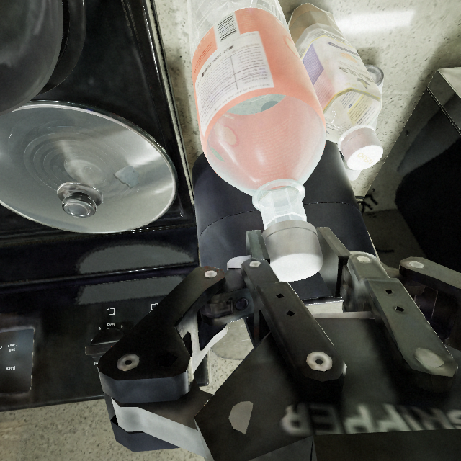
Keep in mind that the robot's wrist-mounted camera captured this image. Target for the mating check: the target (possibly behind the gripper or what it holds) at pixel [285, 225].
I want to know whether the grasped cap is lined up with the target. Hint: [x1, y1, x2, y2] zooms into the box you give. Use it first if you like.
[230, 180, 340, 290]
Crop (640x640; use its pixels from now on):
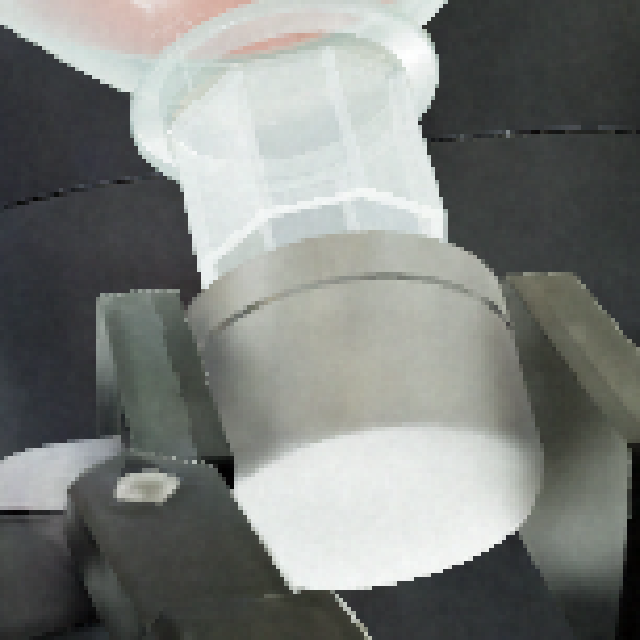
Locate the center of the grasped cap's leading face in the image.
[336, 329]
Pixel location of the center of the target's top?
[323, 264]
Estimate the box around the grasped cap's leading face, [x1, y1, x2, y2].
[173, 227, 500, 418]
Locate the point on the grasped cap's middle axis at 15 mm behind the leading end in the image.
[365, 464]
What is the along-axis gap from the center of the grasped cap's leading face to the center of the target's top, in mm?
9.0
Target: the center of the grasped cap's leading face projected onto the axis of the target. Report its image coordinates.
[342, 342]
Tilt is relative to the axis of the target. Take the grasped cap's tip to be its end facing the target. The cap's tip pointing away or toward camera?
away
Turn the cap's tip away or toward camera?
toward
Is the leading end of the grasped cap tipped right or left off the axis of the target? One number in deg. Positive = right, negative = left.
1
